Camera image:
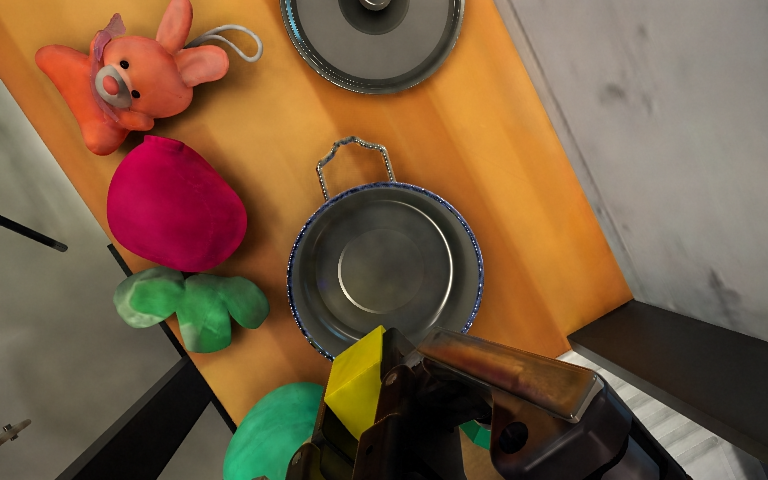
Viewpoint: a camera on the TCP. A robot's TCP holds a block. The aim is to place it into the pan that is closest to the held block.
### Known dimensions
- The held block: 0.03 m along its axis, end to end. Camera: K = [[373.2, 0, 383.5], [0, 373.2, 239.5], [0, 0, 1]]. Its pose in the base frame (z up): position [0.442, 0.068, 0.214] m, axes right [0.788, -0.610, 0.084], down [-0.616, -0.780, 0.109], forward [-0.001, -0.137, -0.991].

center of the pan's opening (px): (387, 282)
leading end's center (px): (375, 364)
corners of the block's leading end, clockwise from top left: (332, 357), (381, 323), (417, 371), (369, 403)
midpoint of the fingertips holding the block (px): (371, 367)
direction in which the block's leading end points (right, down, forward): [-0.06, -0.18, 0.98]
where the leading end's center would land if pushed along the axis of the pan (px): (373, 348)
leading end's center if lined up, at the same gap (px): (391, 290)
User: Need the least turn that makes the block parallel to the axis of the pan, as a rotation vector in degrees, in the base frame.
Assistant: [-2, 4, 0]
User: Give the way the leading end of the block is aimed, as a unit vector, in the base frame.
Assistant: [0.07, 0.04, -1.00]
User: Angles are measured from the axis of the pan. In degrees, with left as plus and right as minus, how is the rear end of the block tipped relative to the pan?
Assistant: +2.5°
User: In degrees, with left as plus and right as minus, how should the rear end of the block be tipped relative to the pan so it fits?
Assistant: -2.5°
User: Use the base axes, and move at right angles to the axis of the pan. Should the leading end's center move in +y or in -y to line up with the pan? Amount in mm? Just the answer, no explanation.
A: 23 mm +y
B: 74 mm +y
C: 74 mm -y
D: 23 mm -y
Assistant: A
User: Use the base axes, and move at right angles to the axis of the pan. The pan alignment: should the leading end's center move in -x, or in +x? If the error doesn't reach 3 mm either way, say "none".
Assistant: +x
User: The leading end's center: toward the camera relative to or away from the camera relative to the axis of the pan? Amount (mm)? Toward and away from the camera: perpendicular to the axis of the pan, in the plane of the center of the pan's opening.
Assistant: 32 mm away
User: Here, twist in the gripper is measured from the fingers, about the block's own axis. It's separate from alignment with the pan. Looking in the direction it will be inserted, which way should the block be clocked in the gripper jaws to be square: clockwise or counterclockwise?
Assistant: Counterclockwise
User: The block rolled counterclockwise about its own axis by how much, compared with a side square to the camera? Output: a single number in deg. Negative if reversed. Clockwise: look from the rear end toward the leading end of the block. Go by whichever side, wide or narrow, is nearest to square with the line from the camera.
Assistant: +31.8
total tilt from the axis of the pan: 4.5°
